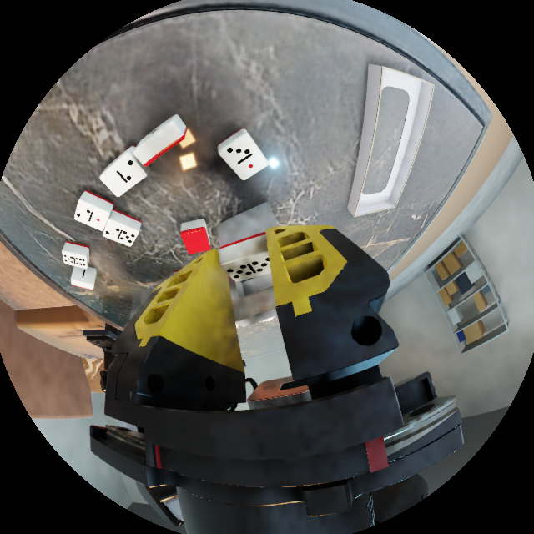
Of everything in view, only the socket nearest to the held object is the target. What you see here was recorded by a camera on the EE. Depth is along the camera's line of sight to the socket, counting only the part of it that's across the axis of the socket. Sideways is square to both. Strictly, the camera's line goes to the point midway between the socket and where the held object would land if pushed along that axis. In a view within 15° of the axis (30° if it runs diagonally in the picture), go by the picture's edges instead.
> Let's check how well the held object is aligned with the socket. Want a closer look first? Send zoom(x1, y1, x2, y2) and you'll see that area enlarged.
zoom(220, 230, 320, 330)
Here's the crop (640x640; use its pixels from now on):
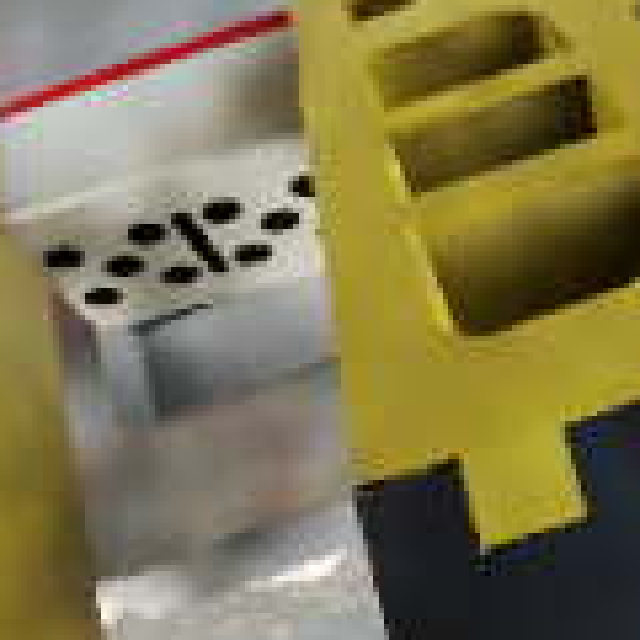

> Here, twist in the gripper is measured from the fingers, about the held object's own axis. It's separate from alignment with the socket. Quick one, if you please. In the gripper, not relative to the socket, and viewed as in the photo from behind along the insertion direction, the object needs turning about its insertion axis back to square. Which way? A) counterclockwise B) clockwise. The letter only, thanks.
A

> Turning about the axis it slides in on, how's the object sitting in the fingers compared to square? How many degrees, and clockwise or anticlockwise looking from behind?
2.4 degrees clockwise

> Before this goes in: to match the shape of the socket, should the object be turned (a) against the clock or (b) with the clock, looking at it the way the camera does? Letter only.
a

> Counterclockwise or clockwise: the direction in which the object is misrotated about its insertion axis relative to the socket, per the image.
clockwise

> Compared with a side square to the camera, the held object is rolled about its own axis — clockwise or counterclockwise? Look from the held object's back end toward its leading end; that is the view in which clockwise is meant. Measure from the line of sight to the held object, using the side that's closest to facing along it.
clockwise

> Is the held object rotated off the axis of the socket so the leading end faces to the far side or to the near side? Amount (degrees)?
0.5 degrees to the near side

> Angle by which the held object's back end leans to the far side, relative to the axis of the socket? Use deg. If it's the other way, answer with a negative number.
0.5

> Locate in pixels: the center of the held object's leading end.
(234, 237)

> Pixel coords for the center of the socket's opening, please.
(245, 305)

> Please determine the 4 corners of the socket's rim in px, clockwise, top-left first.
(88, 293), (370, 175), (422, 319), (119, 437)

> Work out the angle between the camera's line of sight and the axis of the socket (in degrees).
31.1

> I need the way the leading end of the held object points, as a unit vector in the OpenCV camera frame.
[0.29, 0.46, 0.84]

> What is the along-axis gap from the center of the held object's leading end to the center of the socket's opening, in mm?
13.3

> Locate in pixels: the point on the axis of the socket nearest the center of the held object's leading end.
(197, 251)

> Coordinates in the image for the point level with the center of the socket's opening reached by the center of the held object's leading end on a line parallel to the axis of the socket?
(279, 292)
